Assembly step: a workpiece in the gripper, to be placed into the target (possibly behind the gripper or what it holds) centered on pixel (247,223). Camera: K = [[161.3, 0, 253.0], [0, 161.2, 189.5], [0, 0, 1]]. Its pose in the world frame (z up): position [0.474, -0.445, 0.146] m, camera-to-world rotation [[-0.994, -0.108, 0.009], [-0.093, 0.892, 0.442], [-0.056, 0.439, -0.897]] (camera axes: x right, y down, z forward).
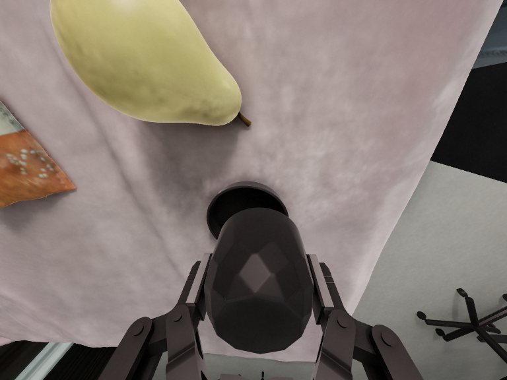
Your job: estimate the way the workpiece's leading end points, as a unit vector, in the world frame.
[-0.01, 0.10, -1.00]
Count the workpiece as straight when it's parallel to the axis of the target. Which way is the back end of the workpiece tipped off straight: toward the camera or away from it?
The back end is tipped toward the camera.
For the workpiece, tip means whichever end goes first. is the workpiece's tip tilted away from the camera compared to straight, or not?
yes
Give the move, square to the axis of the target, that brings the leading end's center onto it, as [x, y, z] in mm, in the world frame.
[13.8, -8.0, 0.0]
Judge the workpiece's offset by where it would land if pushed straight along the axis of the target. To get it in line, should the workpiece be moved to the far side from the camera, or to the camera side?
To the camera side, 8.4 mm.
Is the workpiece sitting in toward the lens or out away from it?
out
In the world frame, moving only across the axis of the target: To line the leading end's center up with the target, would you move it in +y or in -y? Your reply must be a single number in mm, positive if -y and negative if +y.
8.0
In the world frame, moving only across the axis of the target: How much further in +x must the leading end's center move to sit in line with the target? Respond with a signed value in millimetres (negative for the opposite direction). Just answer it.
13.8
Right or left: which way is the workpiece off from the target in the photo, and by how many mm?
Right, 13.6 mm
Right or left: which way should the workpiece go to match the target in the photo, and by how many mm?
Left, 13.6 mm
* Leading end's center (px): (259,244)
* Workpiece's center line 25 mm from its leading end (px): (259,265)
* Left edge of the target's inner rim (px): (208,219)
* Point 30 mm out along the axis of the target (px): (244,245)
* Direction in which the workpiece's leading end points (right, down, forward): [0.05, -0.35, 0.94]
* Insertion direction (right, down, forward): [0.06, -0.44, 0.90]
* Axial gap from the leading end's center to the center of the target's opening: 18.6 mm
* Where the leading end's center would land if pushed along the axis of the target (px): (260,230)
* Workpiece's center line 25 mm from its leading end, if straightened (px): (258,267)
